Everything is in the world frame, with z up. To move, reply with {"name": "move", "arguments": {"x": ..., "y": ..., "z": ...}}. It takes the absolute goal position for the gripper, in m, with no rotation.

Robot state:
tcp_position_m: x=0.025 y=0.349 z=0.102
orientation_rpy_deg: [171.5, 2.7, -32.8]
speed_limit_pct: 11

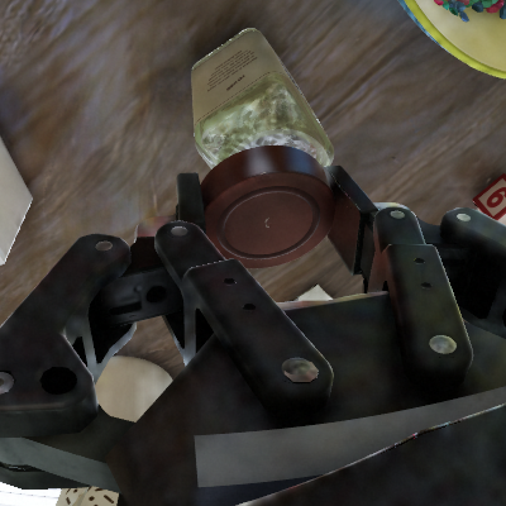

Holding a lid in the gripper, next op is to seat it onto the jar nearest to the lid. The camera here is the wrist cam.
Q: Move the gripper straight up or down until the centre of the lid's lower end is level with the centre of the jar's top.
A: {"name": "move", "arguments": {"x": 0.025, "y": 0.349, "z": 0.096}}
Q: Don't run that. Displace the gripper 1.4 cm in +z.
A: {"name": "move", "arguments": {"x": 0.025, "y": 0.349, "z": 0.116}}
